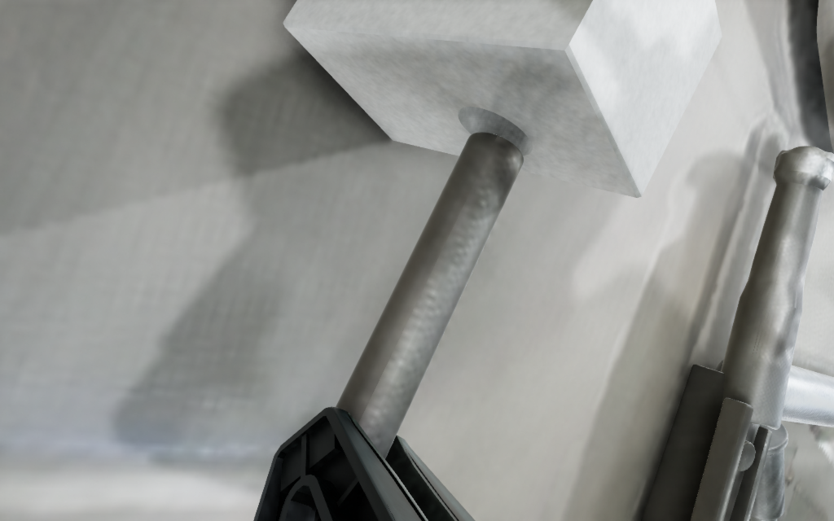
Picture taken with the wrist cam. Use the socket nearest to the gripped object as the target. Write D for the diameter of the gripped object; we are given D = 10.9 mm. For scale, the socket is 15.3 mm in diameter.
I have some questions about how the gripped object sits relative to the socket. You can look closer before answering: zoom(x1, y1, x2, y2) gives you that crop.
zoom(330, 30, 690, 390)
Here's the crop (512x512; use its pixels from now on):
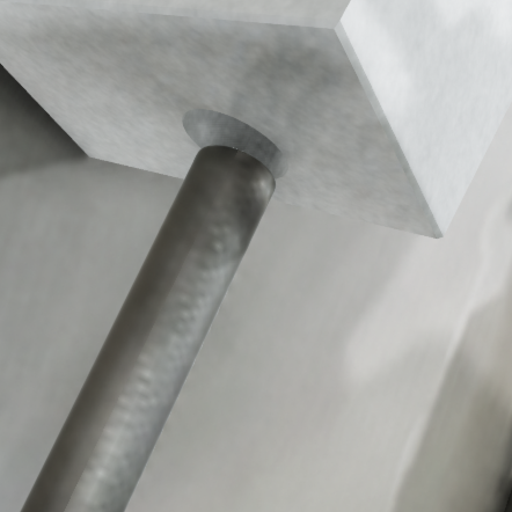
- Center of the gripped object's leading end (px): (238, 166)
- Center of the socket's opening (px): (234, 145)
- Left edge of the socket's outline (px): (182, 116)
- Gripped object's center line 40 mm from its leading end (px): (101, 452)
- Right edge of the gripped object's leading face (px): (276, 185)
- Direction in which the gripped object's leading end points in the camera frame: [0.43, -0.88, 0.22]
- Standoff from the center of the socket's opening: 3 mm
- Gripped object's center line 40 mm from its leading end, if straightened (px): (84, 444)
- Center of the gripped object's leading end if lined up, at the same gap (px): (223, 165)
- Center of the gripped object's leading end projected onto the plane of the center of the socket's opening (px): (249, 146)
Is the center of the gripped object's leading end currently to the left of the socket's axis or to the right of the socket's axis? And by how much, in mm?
Right, 2 mm
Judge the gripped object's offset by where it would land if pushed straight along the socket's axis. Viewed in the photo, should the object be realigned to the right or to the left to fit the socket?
Left
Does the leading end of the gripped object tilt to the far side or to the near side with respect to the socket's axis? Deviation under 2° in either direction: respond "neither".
Far side
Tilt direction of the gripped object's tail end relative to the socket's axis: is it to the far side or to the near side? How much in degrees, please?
Near side, 3.6°
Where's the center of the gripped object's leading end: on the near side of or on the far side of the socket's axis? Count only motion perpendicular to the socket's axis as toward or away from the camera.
Near side
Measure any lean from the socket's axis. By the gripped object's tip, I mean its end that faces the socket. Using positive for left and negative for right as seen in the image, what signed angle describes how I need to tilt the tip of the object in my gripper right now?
-3.0°
